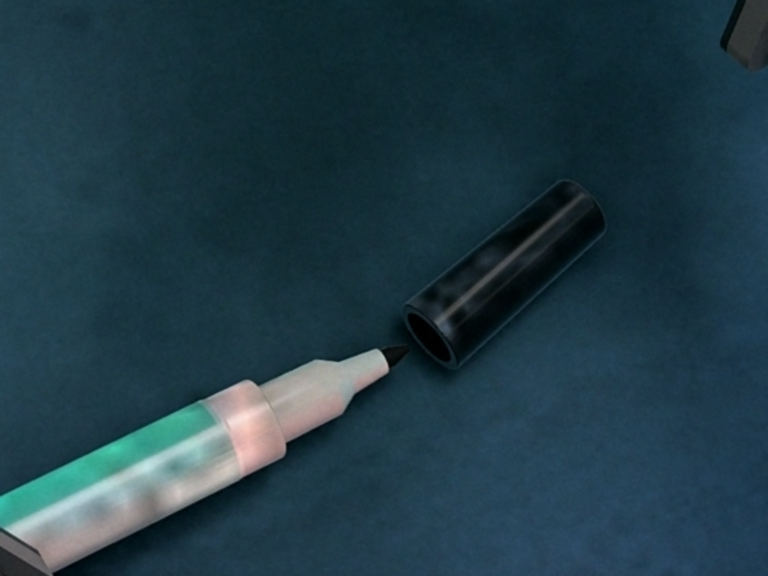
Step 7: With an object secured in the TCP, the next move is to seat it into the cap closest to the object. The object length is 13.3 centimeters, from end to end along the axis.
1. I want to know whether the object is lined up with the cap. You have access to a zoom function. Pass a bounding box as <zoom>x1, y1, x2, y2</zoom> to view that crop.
<zoom>230, 290, 490, 550</zoom>
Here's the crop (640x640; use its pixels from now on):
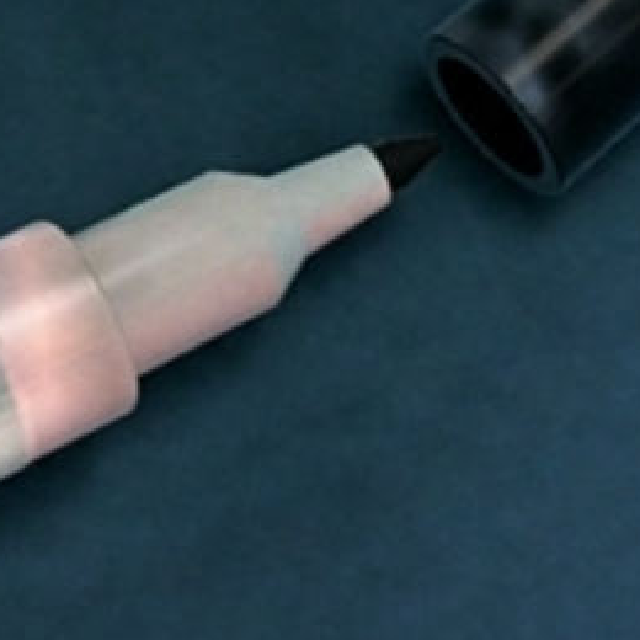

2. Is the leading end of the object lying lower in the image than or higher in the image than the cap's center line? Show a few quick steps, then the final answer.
Leading end at [437, 143], cap at [490, 117]
Gap along the axis ≈ 5.3 mm
Pushed straight in, it lands at [486, 101]
Its miss has a component of 14.4 px toward the top of the picture
Scale that way ≈ 12.6 px/mm
Offset = 14.4 / 12.6 = 1.1 mm
Answer: higher

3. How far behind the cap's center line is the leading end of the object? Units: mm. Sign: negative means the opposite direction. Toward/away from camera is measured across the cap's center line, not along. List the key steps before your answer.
Leading end at [437, 143], cap at [490, 117]
Gap along the axis ≈ 5.3 mm
Pushed straight in, it lands at [486, 101]
Its miss has a component of 7.4 px toward the viewer
Scale that way ≈ 3.75 px/mm
Offset = 7.4 / 3.75 = 2.0 mm
Answer: -2.0

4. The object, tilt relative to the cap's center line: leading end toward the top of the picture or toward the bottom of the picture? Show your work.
Leading end at [437, 143]
30 mm back along its center line: [108, 304]
If it were straight, that would be at [155, 384]
The difference has a component of 91.4 px toward the top of the picture
At about 12.93 px/mm, that's 91.4 / 12.93 = 7.1 mm
Its back end leans asin(7.1 / 30) = 14° that way, so its leading end points toward the bottom of the picture
Answer: down

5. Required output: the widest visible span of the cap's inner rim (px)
156

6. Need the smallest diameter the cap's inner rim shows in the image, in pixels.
46

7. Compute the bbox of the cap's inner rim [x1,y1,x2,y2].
[436, 56, 543, 177]

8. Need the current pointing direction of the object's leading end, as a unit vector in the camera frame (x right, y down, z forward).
[0.85, -0.41, 0.33]
